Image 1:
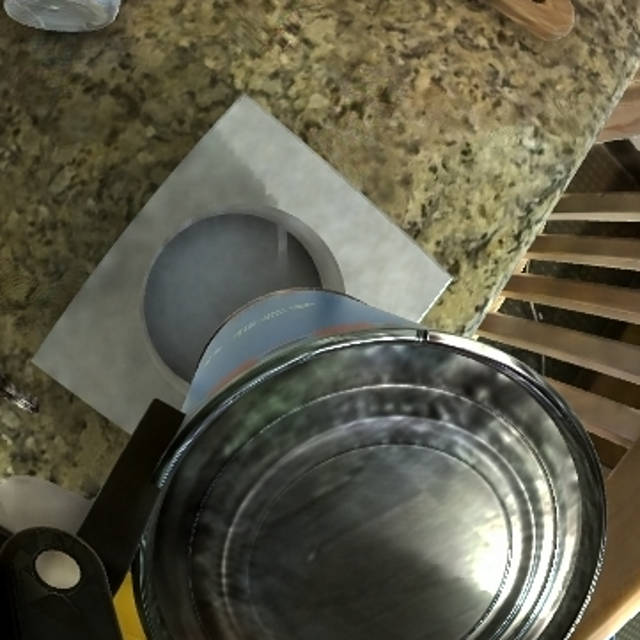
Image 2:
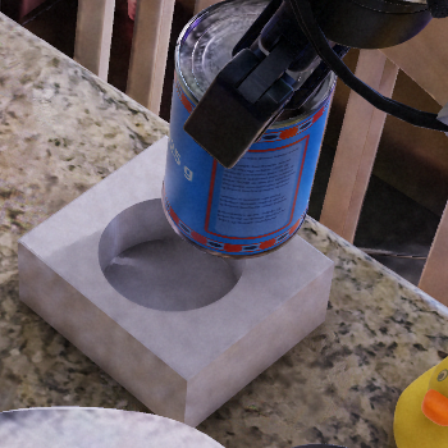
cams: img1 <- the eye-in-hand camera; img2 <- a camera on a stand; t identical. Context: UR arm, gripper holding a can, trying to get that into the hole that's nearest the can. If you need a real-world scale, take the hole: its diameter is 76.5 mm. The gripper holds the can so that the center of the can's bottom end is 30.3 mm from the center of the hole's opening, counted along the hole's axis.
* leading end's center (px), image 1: (306, 403)
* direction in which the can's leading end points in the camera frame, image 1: [-0.19, -0.21, 0.96]
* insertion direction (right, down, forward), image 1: [-0.30, -0.18, 0.94]
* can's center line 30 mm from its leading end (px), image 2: (240, 163)
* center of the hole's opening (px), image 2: (171, 253)
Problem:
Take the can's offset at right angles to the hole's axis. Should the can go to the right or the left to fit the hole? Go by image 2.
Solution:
It should go to the left.
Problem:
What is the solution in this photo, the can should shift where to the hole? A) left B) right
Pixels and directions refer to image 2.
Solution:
A
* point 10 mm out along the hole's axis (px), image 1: (248, 310)
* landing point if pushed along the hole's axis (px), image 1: (288, 386)
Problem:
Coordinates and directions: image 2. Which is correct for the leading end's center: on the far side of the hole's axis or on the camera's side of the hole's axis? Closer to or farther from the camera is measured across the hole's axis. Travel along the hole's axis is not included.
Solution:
far side
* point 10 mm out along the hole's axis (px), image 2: (172, 240)
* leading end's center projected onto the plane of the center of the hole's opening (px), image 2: (230, 235)
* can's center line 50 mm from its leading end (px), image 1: (328, 452)
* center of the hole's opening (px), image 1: (245, 308)
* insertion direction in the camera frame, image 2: [-0.03, 0.62, 0.78]
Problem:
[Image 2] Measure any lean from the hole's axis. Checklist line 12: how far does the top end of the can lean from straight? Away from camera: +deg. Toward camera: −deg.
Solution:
-6.9°
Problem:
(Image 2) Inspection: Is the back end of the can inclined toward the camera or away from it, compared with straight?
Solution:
The back end is inclined 6.9° toward the camera.
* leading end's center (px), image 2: (234, 197)
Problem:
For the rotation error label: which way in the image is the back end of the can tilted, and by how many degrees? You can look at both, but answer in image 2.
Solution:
Right, 1.6°
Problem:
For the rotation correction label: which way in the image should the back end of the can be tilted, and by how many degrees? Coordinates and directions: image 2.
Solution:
Left, 1.6°
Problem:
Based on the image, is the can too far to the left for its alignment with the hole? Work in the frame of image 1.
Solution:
No
